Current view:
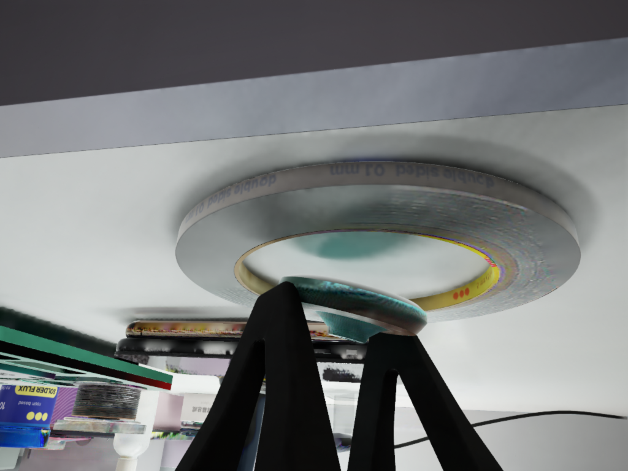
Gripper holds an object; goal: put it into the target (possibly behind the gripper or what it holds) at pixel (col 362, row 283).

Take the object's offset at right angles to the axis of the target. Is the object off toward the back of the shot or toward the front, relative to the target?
Toward the front
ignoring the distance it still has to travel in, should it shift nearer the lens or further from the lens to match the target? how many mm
further from the lens, 12 mm
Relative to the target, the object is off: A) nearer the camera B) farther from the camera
A
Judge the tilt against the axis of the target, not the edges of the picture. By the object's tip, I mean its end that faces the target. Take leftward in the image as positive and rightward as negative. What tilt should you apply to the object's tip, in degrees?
12°
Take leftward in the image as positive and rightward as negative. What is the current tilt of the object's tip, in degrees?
-12°
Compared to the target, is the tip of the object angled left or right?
Right.
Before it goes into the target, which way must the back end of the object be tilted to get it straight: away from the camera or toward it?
The back end must be tilted 9° toward the camera.
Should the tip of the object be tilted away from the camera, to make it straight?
Yes
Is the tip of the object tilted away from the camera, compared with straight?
No
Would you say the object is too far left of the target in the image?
Yes
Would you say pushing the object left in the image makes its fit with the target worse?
Yes
